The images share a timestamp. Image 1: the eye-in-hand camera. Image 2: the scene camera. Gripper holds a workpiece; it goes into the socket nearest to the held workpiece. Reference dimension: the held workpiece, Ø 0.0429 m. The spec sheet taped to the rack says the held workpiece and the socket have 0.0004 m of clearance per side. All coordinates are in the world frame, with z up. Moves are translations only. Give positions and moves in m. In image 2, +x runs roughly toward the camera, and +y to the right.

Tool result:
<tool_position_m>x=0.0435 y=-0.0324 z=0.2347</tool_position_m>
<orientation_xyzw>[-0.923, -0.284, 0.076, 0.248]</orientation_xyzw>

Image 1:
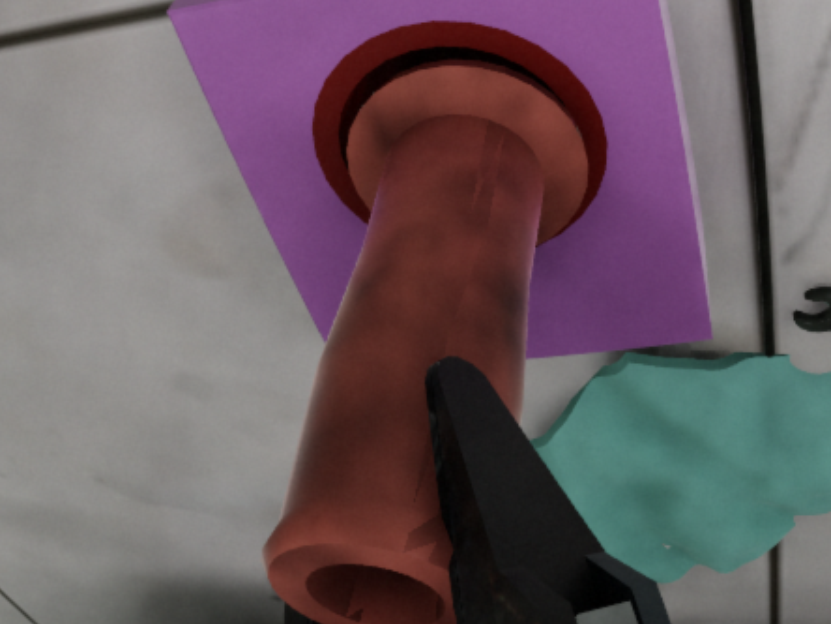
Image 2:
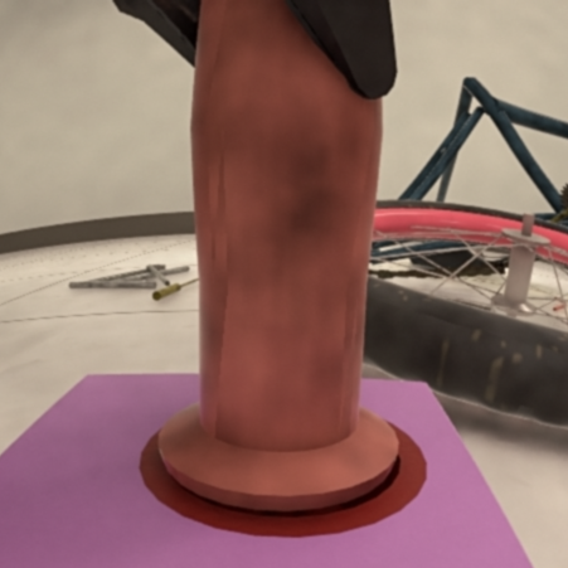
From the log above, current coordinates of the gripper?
x=0.0435 y=-0.0324 z=0.2347

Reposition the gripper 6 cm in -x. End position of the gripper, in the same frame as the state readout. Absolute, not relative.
x=-0.0165 y=-0.0324 z=0.2347

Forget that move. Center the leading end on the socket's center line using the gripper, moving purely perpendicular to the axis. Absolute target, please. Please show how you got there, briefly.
Now at x=0.0435 y=-0.0324 z=0.2347
Move by x=-0.0020 y=0.0009 z=0.0000
x: 0.0435 - 0.0020 = 0.0415
y: -0.0324 + 0.0009 = -0.0315
z: 0.2347 + 0.0000 = 0.2347
Final answer: x=0.0415 y=-0.0315 z=0.2347

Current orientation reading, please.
[-0.923, -0.284, 0.076, 0.248]
